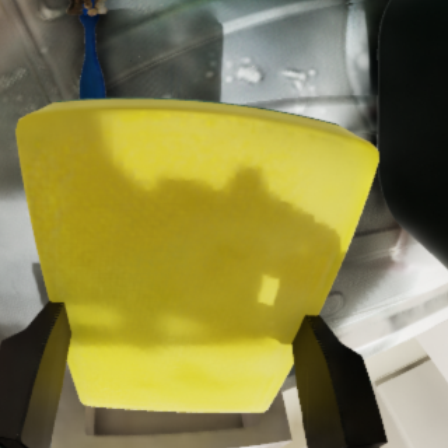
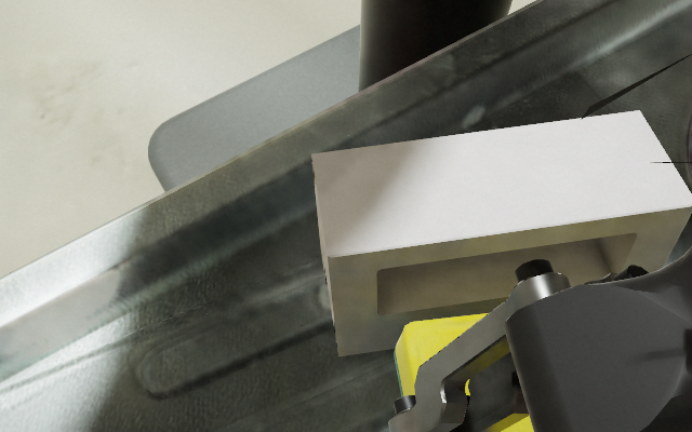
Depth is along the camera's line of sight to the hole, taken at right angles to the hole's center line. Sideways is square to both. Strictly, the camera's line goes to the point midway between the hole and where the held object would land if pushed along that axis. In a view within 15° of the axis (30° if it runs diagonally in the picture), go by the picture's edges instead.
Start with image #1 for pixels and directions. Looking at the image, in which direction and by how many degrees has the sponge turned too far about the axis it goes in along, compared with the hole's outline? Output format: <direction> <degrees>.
clockwise 6
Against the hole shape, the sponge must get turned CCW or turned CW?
CCW
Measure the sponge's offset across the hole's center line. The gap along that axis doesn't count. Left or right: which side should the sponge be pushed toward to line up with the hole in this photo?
right
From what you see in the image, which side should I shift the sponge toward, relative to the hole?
The right
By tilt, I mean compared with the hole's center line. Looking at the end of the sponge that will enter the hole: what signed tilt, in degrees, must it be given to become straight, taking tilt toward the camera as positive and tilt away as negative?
-10°
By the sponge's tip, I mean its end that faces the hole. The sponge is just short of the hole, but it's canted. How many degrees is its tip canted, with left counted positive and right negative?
-3°
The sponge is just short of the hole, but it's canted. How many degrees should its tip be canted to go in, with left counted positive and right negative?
+3°
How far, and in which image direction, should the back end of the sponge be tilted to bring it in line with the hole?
3° to the right
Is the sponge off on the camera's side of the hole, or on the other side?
the other side
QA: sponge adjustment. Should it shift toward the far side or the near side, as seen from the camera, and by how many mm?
Near side, 1.8 mm
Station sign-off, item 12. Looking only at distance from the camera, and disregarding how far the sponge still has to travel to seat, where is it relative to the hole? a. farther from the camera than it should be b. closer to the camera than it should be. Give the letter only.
a
